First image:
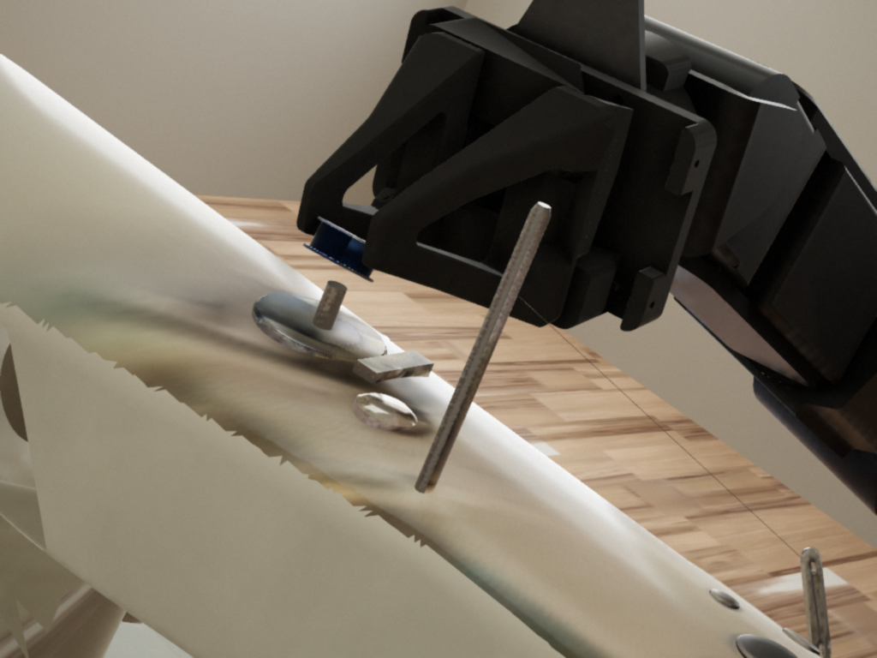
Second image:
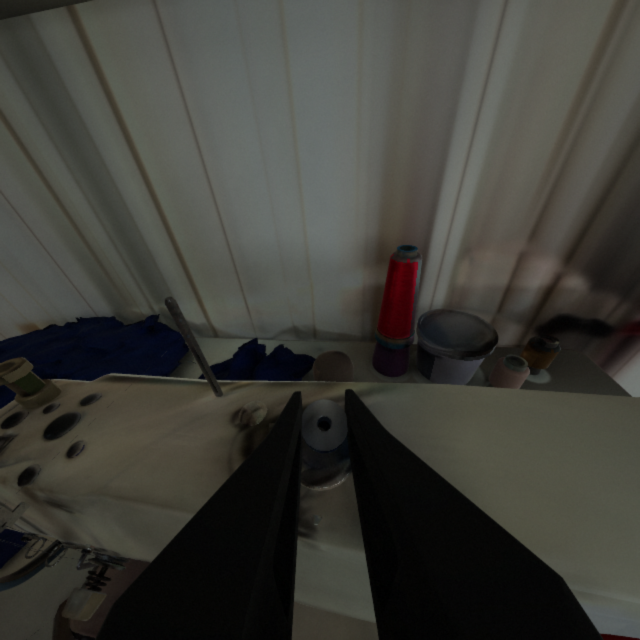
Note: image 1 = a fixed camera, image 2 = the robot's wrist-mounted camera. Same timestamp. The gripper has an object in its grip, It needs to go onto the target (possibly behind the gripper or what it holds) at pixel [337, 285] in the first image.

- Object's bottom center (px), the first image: (337, 264)
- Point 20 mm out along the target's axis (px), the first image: (363, 217)
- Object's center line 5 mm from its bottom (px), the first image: (346, 247)
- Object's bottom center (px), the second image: (324, 427)
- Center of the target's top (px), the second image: (319, 432)
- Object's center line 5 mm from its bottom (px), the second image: (324, 425)
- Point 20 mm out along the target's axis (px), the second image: (315, 408)
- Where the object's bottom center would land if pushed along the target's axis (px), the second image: (324, 433)
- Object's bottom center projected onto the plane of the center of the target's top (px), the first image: (331, 280)

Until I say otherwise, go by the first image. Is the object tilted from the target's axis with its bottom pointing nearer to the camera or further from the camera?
Nearer

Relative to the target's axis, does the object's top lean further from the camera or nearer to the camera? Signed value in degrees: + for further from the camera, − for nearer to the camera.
17

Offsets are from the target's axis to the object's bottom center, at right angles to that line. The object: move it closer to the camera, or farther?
Closer

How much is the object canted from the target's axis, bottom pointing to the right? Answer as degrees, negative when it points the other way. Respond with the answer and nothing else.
-7

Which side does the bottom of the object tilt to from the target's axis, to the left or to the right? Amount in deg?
Left, 7°
